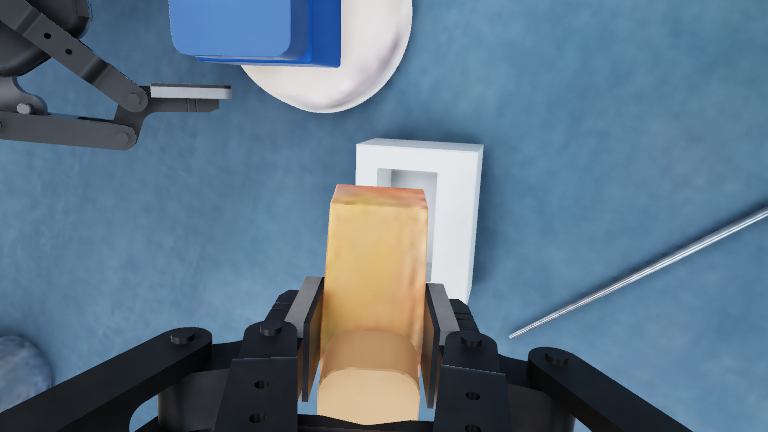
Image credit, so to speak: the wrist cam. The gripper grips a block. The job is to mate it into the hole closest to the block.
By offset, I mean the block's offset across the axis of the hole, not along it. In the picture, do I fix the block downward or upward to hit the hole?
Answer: Fix it downward in the picture.
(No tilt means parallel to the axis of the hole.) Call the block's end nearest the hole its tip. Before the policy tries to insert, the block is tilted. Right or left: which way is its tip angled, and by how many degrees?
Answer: Left, 15 degrees
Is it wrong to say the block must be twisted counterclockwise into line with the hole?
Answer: No
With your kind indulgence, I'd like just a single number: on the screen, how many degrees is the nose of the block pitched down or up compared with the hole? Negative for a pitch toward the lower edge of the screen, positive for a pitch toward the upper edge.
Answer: +6°
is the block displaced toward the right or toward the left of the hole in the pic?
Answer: toward the right
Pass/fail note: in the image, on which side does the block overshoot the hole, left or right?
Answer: Right
